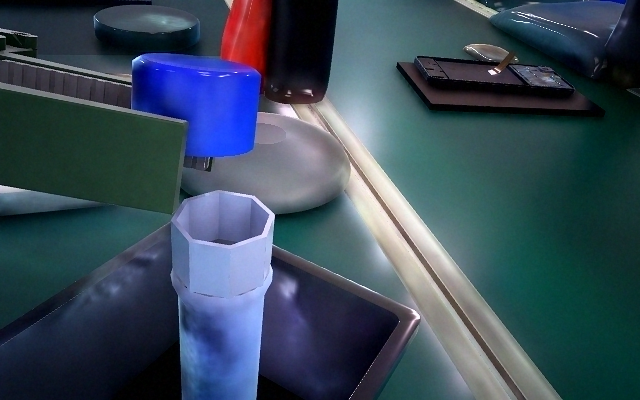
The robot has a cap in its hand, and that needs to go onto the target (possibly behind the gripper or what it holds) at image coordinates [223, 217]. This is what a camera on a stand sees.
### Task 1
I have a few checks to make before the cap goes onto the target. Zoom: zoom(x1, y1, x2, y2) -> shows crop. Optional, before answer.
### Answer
zoom(40, 0, 300, 260)
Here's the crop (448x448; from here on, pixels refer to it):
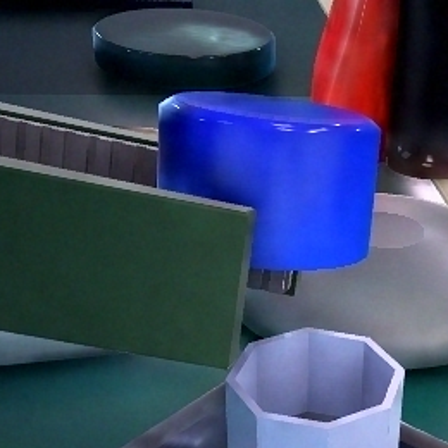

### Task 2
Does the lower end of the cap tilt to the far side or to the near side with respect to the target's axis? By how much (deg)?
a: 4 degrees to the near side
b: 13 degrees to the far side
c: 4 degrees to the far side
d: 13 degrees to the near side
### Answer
d

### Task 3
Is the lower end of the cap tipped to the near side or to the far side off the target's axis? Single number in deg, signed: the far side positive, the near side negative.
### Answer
-13

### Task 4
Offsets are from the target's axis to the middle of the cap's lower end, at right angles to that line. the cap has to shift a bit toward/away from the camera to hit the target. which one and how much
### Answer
toward, 15 mm

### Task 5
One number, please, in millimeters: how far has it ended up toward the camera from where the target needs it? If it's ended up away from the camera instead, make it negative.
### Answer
-15 mm

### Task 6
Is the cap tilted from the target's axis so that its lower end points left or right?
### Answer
left

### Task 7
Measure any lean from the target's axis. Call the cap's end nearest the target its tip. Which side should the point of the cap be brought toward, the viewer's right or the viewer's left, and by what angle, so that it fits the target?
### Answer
The viewer's right, 4°
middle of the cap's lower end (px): (265, 240)
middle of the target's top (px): (316, 374)
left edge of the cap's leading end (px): (155, 230)
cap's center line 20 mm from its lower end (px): (273, 117)
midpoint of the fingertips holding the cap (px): (261, 255)
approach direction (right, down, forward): [-0.11, 0.84, 0.54]
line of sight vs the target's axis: 55 degrees

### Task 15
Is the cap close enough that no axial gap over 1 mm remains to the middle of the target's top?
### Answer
no
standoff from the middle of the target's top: 17 mm
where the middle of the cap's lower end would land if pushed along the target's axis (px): (266, 325)
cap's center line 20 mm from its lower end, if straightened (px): (263, 124)
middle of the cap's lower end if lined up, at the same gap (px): (318, 285)
